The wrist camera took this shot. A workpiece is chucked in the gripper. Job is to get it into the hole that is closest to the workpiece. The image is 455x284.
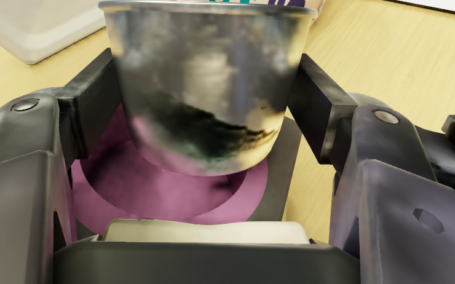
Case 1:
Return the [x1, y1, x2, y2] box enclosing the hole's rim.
[79, 91, 249, 219]
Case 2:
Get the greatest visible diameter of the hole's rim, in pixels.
170
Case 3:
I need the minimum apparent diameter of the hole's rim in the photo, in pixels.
128
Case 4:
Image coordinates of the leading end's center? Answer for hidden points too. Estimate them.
[203, 132]
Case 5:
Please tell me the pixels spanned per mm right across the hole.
2.2
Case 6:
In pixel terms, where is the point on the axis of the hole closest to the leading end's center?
[173, 120]
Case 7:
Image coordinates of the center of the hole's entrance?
[170, 135]
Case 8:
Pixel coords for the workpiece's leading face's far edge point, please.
[206, 106]
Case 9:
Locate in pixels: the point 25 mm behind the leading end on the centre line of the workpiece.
[205, 74]
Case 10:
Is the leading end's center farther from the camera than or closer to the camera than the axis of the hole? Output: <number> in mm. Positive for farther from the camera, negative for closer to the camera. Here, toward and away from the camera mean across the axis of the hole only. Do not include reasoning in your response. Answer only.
-3.8
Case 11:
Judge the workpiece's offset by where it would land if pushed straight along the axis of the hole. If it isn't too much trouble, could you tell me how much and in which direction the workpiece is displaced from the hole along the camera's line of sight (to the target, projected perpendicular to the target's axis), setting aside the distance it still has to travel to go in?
3.8 mm toward the camera
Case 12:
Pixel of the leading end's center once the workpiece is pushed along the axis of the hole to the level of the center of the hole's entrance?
[199, 147]
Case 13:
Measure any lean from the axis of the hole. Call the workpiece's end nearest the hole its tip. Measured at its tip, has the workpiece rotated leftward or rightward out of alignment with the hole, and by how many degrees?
Rightward, 9°
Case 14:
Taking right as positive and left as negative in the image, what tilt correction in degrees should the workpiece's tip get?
-9°
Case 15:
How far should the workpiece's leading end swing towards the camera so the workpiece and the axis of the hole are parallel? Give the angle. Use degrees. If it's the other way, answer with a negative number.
-11
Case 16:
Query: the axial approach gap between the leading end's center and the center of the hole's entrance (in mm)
7.9
